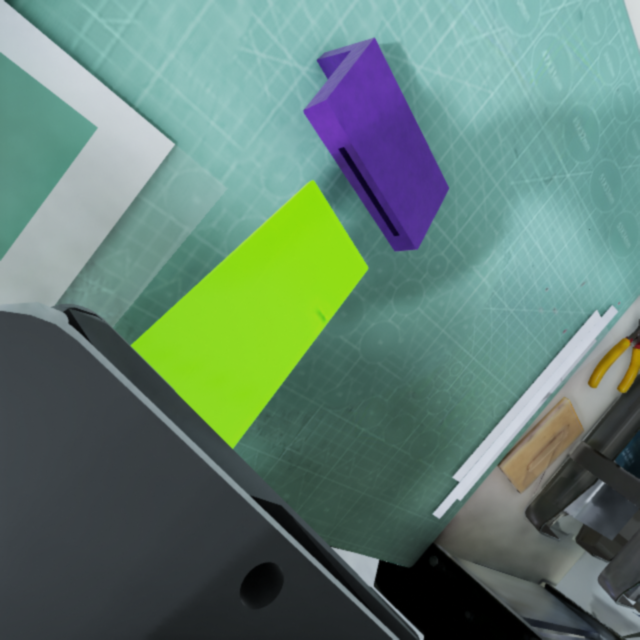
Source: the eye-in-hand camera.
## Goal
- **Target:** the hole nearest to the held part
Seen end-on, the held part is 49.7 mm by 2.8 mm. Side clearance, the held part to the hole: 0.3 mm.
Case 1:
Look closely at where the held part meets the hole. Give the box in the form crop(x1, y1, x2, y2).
crop(100, 130, 490, 520)
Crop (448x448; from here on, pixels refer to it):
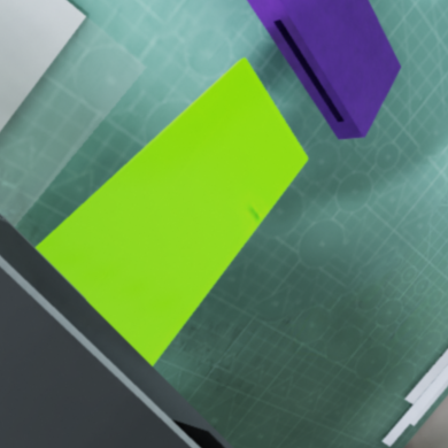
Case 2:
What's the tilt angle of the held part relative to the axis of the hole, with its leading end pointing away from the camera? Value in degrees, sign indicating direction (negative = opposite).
10
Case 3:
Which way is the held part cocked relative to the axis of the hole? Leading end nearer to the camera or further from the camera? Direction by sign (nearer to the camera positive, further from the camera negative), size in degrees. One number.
-10
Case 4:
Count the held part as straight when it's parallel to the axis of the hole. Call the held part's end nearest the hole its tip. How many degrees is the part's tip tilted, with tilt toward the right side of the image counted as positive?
7°
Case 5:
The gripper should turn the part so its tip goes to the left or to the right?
So the tip goes to the left.
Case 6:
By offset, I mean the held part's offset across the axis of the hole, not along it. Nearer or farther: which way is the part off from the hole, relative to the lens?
Farther
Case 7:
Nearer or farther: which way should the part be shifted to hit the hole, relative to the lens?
Nearer
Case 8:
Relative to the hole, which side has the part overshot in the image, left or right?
Left
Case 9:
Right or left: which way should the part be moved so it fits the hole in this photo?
right
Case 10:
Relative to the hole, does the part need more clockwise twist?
Yes.
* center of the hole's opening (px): [311, 74]
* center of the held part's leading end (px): [276, 110]
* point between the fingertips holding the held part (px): [5, 411]
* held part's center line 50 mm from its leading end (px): [207, 187]
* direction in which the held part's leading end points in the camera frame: [0.51, -0.66, 0.55]
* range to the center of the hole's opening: 20.0 cm
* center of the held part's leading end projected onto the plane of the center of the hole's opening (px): [289, 91]
